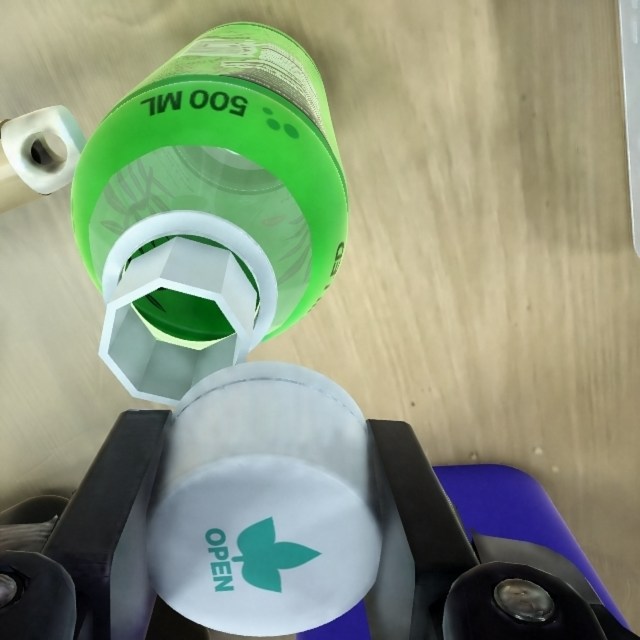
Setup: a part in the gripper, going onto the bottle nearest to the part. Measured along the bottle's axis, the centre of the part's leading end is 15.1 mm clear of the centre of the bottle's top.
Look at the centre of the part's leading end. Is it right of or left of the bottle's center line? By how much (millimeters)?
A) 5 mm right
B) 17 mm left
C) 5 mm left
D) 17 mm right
D
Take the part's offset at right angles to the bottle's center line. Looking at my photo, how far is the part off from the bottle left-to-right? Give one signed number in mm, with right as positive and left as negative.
+17 mm
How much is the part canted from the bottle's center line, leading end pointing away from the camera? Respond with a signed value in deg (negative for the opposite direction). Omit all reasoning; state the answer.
1
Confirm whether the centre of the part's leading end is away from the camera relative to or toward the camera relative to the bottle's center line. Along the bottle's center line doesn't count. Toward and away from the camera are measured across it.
Away
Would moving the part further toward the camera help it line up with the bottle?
Yes
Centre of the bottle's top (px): (174,347)
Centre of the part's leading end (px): (268,446)
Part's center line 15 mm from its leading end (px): (264,522)
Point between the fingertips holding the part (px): (266,474)
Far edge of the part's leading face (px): (252,521)
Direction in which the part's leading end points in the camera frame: [-0.03, -0.46, 0.89]
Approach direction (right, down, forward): [-0.03, -0.48, 0.88]
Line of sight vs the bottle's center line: 33°
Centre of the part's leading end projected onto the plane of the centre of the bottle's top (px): (272,387)
